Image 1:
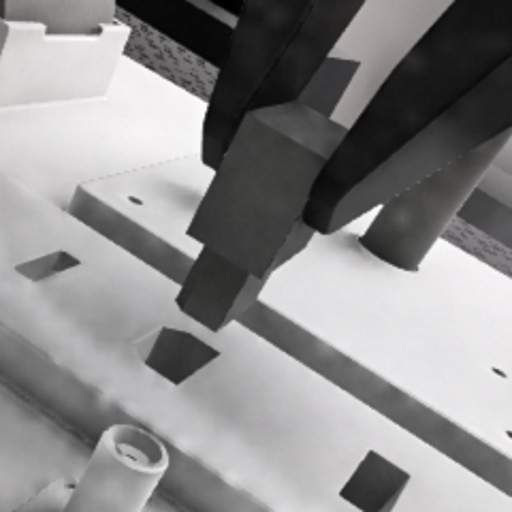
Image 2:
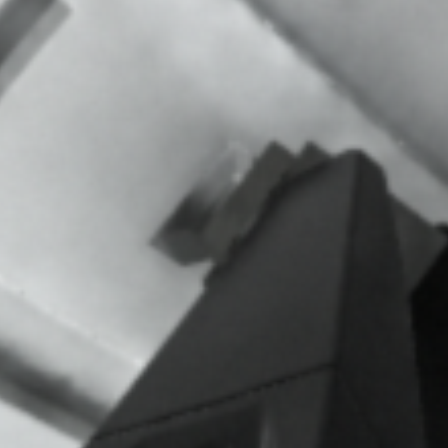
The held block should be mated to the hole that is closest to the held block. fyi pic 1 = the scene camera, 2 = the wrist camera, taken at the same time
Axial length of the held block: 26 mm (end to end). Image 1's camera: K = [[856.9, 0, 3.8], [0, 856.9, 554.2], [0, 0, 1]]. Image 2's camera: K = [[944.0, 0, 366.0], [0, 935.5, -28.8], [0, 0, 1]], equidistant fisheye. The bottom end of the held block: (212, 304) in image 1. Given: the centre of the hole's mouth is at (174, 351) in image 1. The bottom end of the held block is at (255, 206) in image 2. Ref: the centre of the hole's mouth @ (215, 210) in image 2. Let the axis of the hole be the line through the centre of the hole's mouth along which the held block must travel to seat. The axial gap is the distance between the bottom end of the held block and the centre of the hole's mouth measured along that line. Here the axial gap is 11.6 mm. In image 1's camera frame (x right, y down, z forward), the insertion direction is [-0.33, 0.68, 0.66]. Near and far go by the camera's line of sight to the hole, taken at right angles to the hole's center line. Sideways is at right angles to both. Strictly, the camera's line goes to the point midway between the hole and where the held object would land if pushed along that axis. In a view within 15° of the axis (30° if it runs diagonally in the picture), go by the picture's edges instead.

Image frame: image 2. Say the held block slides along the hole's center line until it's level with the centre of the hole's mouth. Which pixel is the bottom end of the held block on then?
(222, 176)
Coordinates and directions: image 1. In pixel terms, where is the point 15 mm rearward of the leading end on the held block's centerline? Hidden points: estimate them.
(265, 209)
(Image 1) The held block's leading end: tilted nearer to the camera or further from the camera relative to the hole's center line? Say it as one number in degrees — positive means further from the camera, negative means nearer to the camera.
1
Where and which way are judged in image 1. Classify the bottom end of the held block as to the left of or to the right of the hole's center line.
Right
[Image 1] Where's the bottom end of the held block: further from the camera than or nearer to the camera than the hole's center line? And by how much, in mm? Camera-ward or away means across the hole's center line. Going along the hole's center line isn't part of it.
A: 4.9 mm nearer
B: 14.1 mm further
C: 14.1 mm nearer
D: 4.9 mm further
A
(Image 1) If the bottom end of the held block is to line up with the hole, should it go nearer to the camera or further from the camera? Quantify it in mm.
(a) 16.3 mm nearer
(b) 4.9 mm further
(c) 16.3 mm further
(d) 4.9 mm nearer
b
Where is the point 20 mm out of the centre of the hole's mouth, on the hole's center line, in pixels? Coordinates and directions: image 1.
(237, 238)
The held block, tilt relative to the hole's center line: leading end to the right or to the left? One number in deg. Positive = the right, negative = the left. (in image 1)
0
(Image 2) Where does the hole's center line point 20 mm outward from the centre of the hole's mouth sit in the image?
(275, 270)
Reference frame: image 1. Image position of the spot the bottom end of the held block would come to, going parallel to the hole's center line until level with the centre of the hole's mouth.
(177, 367)
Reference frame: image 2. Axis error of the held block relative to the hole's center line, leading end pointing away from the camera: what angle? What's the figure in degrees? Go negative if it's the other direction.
0
